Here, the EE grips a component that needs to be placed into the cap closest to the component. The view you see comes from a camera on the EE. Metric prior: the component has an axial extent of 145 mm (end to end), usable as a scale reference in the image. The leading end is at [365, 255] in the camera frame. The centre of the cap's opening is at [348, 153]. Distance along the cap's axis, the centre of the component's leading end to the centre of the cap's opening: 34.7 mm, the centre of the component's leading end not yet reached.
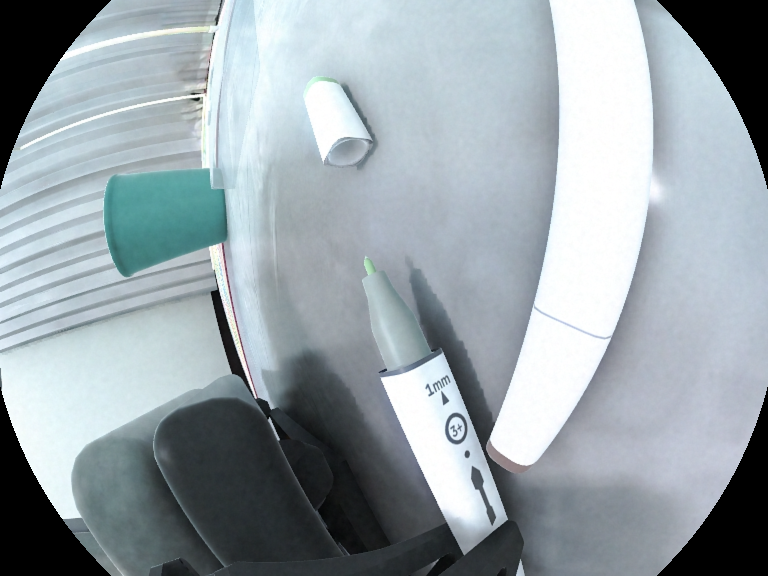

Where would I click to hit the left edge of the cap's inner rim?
[329, 160]
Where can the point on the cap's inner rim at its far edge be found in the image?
[351, 163]
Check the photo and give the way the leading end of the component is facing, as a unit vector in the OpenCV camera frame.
[-0.38, -0.91, 0.17]
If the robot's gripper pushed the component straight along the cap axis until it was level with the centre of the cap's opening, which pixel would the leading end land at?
[327, 156]
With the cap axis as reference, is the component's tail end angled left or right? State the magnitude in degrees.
Right, 1.7°
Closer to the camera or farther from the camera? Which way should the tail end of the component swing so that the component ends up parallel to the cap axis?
Farther
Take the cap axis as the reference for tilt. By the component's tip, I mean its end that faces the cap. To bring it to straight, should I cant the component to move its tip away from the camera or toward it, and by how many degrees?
Tip toward the camera, 1.8°
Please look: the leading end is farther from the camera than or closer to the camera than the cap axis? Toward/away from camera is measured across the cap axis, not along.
Closer
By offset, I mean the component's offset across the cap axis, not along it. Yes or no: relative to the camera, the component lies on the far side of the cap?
No
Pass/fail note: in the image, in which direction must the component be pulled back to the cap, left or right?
Right
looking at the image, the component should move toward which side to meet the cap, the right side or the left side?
the right side
